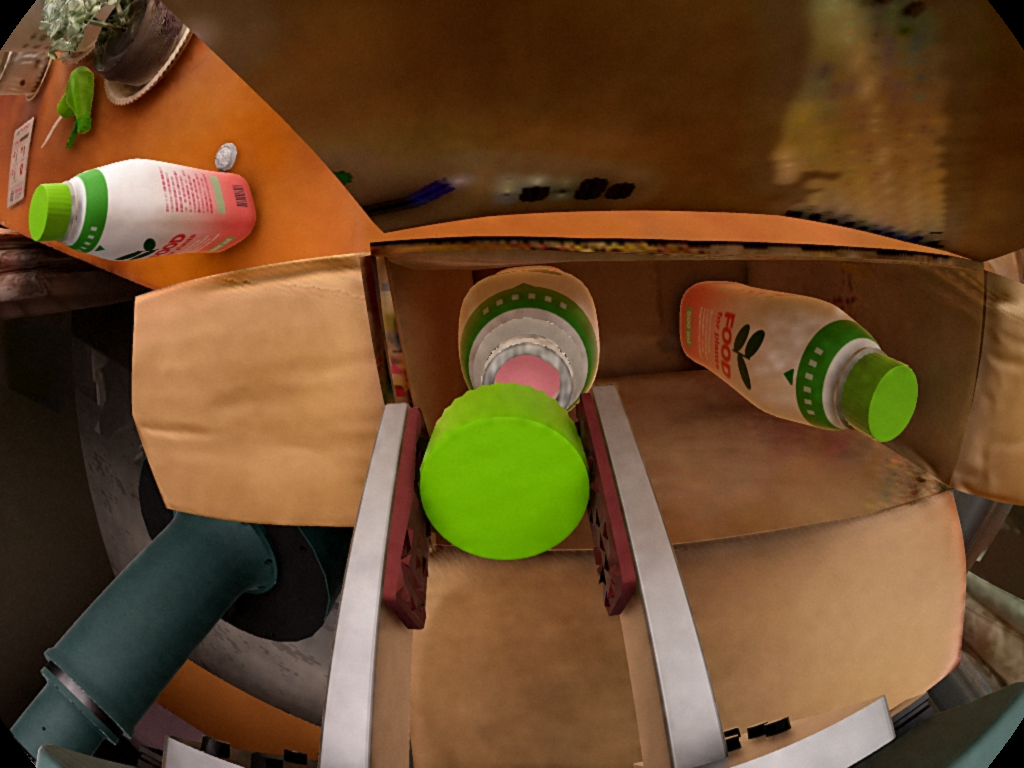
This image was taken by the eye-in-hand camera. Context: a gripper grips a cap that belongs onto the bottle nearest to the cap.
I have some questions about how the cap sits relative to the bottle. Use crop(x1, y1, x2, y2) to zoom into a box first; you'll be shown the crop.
crop(370, 300, 630, 560)
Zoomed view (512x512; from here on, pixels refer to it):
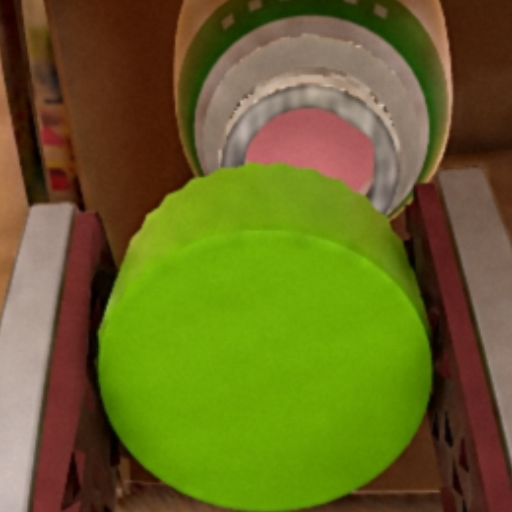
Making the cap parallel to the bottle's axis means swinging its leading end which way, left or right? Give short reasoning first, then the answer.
Leading end at [266, 305]
10 mm back along its center line: [265, 352]
If it were straight, that would be at [259, 352]
The difference has a component of 5.7 px right
At about 10.6 px/mm, that's 5.7 / 10.6 = 0.5 mm
Its tail end leans asin(0.5 / 10) = 3° that way, so its leading end points left
Answer: right
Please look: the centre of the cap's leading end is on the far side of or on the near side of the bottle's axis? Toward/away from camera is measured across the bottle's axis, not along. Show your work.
Leading end at [266, 305], bottle at [309, 172]
Gap along the axis ≈ 33.0 mm
Pushed straight on, it lands at [281, 200]
Its miss has a component of 30.4 px to the far side
Scale that way ≈ 6.7 px/mm
Offset = 30.4 / 6.7 = 4.5 mm
Answer: far side
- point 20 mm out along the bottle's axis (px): [307, 224]
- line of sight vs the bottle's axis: 18 deg
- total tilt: 3 deg
